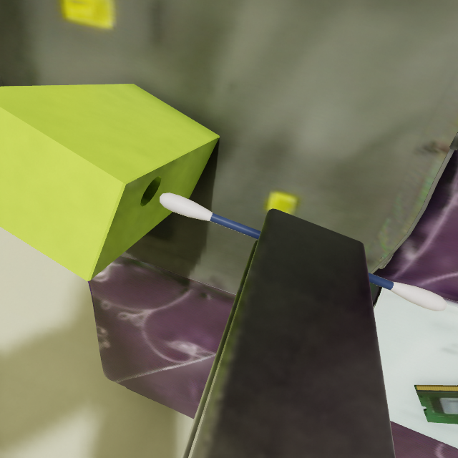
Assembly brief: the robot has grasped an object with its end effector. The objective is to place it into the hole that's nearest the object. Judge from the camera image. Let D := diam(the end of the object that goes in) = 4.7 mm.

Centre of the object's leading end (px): (159, 197)
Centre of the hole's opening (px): (151, 191)
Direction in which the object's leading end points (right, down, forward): [-0.93, -0.36, 0.03]
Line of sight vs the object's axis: 75 degrees
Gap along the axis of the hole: 4 mm
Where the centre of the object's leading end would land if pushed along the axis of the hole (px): (145, 188)
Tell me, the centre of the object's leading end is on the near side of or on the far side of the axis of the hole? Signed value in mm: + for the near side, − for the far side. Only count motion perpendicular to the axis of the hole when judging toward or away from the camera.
5
